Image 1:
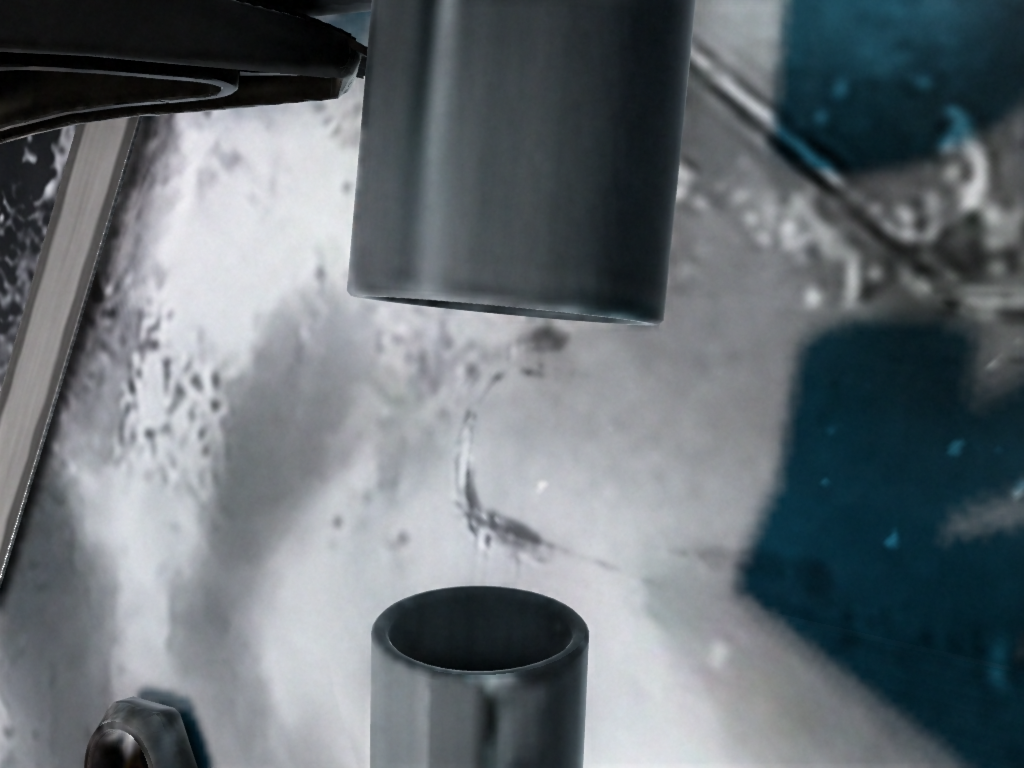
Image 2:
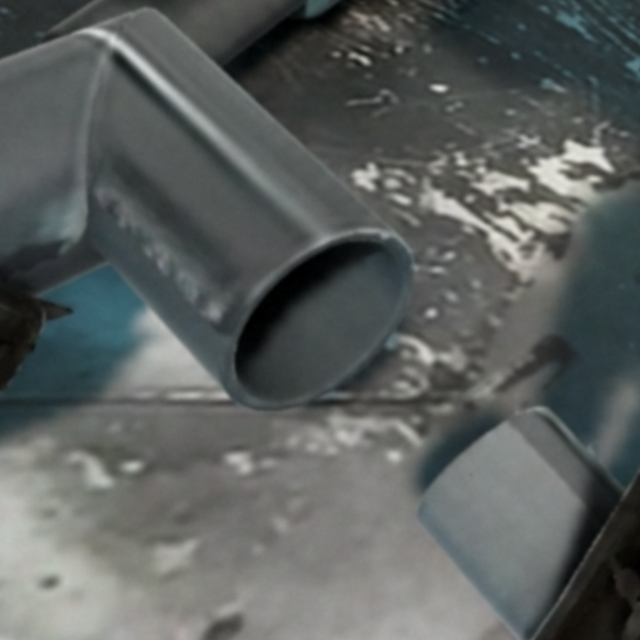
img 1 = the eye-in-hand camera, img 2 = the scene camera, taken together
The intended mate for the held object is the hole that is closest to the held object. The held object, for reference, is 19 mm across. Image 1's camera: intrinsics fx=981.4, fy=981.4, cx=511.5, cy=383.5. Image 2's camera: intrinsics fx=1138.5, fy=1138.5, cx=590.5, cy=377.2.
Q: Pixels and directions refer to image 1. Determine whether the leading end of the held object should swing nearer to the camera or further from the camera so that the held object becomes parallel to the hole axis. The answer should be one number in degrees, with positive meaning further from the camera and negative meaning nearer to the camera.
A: 6
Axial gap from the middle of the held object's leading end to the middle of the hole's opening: 27 mm
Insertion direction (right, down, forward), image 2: [-0.68, -0.63, 0.37]
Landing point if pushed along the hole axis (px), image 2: (333, 311)
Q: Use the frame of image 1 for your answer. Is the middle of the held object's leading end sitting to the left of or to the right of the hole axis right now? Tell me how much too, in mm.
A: Right, 1 mm
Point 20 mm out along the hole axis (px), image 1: (483, 533)
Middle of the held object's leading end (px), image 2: (481, 462)
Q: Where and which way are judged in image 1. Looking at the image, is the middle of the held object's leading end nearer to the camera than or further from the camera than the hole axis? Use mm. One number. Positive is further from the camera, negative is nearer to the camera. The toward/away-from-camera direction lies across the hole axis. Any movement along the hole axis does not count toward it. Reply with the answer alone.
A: -2
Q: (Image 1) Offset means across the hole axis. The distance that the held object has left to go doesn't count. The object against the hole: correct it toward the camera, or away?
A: away
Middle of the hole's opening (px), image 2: (324, 324)
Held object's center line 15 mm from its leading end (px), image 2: (571, 562)
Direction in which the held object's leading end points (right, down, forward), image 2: [-0.67, -0.69, 0.28]
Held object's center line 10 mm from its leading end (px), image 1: (477, 728)
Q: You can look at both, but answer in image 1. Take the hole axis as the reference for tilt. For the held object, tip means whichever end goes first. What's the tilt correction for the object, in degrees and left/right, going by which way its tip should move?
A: 4° right
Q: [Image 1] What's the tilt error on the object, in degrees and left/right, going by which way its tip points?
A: 4° left
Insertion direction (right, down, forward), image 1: [0.10, -0.99, -0.05]
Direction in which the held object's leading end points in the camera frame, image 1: [0.03, -0.99, -0.15]
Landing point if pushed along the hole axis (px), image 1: (511, 310)
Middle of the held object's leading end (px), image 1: (480, 621)
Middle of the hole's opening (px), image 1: (504, 310)
